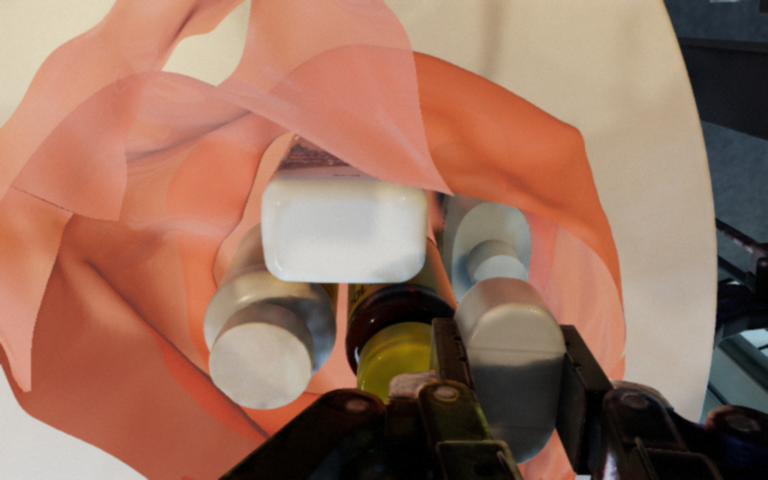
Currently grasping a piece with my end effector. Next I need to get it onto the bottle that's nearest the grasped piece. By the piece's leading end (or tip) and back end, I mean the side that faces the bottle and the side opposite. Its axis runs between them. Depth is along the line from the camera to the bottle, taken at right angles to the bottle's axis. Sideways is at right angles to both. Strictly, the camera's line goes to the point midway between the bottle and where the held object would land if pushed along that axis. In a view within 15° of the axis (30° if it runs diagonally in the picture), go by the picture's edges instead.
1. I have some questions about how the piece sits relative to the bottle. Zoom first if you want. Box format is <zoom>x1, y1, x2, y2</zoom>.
<zoom>340, 180, 640, 480</zoom>
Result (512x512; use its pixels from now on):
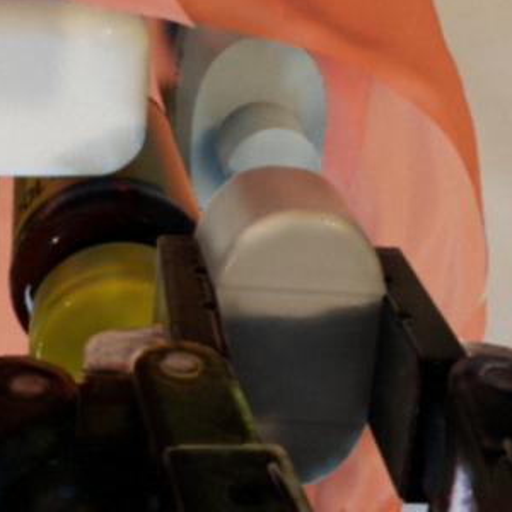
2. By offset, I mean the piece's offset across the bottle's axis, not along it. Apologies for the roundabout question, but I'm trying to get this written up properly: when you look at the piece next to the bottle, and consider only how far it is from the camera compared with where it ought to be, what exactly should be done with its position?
Move it closer to the camera
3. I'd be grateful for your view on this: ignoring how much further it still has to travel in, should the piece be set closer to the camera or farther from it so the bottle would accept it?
closer
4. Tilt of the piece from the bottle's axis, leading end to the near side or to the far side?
far side
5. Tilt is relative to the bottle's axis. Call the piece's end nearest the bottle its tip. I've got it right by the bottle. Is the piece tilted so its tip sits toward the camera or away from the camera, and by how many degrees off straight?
Tip away from the camera, 7°
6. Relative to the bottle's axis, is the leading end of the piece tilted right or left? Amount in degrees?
0°
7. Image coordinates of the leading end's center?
(268, 295)
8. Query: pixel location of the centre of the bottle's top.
(273, 170)
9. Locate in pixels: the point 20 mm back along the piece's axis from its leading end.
(290, 355)
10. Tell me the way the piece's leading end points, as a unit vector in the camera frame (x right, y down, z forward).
[0.02, -0.26, 0.96]
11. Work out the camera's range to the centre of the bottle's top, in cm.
20.4 cm
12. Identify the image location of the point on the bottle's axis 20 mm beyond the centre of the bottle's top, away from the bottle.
(297, 220)
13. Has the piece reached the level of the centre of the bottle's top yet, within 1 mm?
no
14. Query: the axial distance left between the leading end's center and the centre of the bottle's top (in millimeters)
34 mm
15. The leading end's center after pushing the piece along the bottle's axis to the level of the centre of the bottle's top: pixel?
(231, 199)
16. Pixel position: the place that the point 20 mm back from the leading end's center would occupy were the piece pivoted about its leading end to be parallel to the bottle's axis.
(296, 369)
